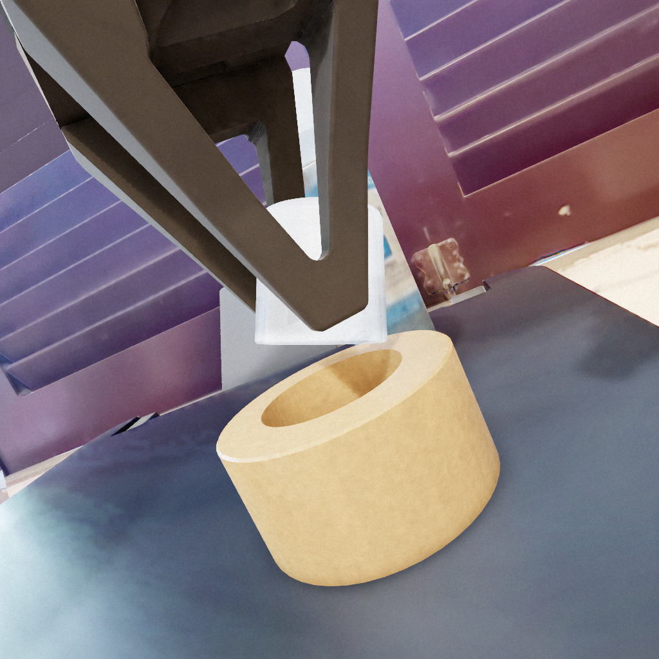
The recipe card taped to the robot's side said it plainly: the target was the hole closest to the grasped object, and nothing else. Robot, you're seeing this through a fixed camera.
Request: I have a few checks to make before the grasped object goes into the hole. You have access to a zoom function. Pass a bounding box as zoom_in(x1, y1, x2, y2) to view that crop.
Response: zoom_in(130, 160, 430, 460)
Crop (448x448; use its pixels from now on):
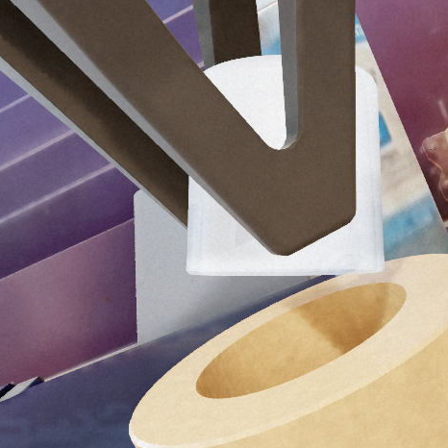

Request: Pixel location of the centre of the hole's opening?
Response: [299, 335]

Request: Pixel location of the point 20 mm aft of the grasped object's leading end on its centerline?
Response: [284, 161]

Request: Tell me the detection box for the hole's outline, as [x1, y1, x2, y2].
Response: [196, 282, 406, 398]

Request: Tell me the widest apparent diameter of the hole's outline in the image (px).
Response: 232

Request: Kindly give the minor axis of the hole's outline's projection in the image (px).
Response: 64

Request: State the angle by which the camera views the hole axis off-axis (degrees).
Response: 74

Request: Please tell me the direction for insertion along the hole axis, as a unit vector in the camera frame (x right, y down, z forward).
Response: [0.41, 0.90, 0.16]

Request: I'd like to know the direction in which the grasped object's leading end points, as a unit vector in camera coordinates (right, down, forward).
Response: [0.01, 1.00, 0.01]

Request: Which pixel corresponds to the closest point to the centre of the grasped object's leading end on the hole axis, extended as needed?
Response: [275, 284]

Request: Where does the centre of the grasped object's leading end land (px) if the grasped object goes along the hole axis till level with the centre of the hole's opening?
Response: [308, 319]

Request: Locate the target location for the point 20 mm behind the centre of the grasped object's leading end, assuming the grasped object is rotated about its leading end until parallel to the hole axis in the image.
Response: [238, 170]

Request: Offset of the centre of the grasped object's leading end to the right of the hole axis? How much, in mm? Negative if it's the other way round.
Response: 2.5

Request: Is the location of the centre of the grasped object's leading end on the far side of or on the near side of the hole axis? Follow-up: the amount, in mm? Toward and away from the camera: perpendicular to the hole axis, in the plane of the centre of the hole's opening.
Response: 6.9 mm to the far side

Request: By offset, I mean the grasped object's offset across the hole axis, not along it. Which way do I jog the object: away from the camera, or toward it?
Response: toward

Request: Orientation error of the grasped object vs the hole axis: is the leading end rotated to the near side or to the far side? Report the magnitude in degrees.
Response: 8° to the near side

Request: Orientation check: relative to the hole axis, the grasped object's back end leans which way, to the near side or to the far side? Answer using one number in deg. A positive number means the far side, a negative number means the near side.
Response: 8

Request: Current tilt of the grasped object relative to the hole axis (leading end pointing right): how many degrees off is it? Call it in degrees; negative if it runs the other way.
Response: -24

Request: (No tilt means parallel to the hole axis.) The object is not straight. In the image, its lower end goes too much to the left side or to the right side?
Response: left
